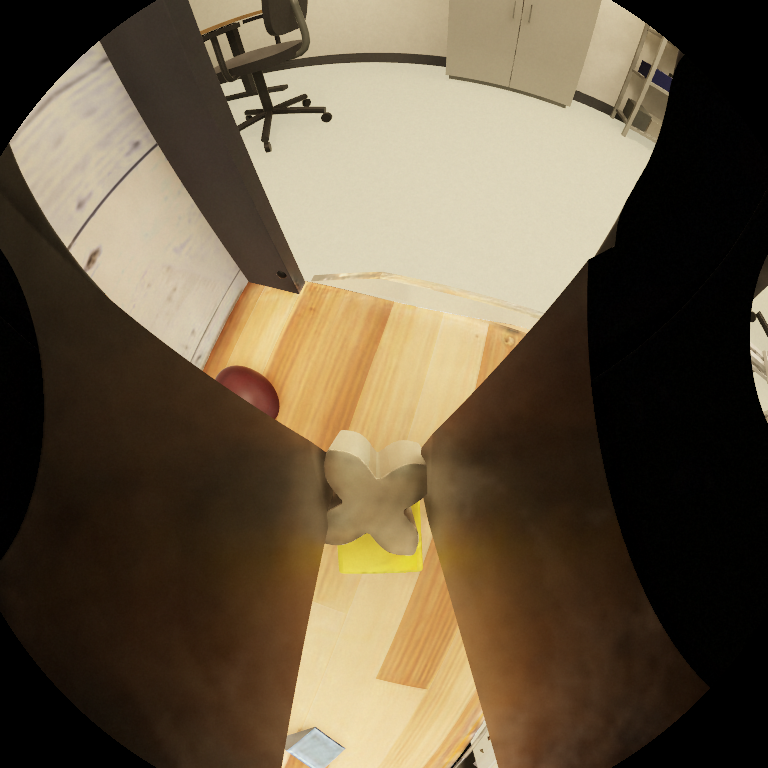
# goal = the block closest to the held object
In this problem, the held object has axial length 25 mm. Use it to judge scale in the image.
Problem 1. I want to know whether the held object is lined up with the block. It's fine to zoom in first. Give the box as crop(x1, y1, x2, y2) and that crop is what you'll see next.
crop(140, 320, 520, 700)
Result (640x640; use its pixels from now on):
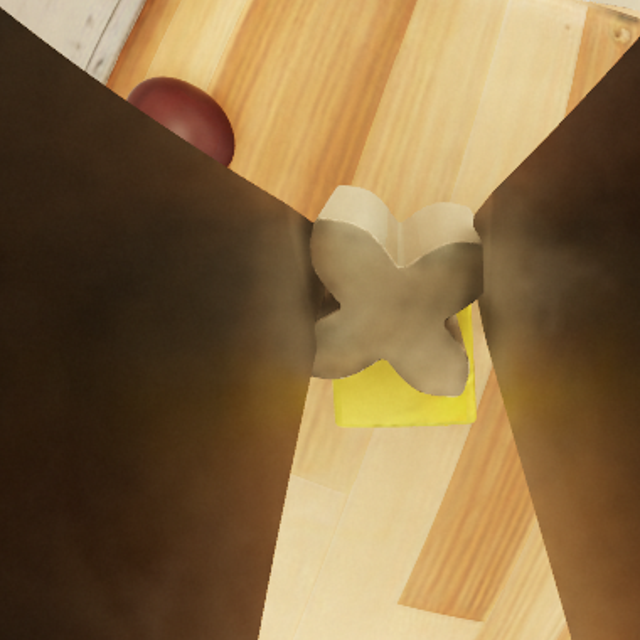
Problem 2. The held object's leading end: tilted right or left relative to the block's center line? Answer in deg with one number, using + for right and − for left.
-4
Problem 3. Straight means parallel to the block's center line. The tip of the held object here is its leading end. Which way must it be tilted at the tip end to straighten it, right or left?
right
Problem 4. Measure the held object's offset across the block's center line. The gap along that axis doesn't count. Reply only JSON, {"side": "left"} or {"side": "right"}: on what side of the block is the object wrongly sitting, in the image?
{"side": "left"}
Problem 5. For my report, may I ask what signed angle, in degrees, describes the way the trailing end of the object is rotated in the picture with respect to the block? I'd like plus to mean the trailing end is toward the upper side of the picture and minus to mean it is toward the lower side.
-19°
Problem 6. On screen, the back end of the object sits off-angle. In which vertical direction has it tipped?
Down
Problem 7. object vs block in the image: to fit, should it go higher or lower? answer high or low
low
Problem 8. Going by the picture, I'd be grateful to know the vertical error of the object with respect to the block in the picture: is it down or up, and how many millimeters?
Up, 20.1 mm
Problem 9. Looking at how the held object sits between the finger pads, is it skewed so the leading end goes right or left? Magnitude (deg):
Left, 1°
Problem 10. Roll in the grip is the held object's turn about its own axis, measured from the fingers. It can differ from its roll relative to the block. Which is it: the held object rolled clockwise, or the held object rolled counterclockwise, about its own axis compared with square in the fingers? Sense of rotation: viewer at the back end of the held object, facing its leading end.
Clockwise
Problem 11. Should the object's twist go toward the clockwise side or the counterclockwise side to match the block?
counterclockwise
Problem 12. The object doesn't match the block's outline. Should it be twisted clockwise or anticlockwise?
anticlockwise
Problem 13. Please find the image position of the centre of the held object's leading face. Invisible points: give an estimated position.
(392, 259)
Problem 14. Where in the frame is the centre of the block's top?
(400, 359)
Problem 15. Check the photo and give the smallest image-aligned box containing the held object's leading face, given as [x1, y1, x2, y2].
[316, 182, 472, 327]
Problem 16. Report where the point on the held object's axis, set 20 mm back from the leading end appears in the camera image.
(392, 302)
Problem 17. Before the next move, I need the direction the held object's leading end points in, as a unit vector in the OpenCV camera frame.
[-0.03, -0.02, 1.00]
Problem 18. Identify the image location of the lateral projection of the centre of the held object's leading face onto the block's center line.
(397, 368)
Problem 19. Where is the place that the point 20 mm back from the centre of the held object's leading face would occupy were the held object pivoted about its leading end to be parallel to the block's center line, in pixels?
(380, 257)
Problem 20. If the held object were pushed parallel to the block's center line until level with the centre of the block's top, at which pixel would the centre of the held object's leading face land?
(396, 259)
